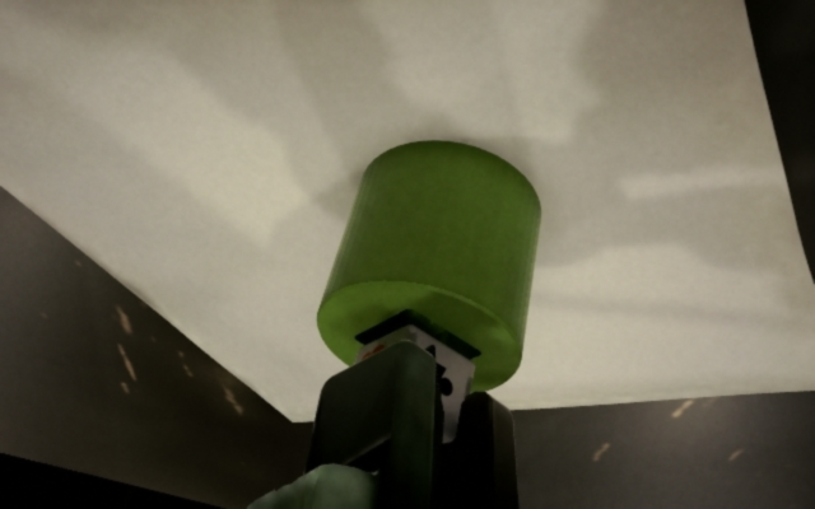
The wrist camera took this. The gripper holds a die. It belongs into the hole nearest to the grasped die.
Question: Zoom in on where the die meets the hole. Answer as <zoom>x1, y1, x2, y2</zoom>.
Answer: <zoom>260, 190, 510, 440</zoom>
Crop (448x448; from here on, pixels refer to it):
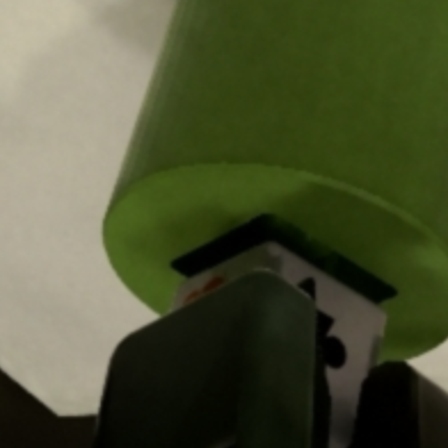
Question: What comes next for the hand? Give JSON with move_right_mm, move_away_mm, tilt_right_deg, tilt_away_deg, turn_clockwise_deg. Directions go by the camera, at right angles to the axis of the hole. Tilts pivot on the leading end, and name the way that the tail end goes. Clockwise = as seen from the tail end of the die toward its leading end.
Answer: {"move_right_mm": -0.4, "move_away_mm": 0.1, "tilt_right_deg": 1, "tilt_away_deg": -1, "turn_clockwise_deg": 0}
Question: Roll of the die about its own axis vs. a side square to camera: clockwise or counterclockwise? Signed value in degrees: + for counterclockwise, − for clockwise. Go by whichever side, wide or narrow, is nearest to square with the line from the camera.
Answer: -33
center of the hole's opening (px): (281, 278)
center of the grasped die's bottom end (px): (282, 294)
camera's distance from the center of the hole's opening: 14.3 cm
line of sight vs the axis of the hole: 60°
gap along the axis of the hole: 1.8 mm
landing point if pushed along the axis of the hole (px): (285, 279)
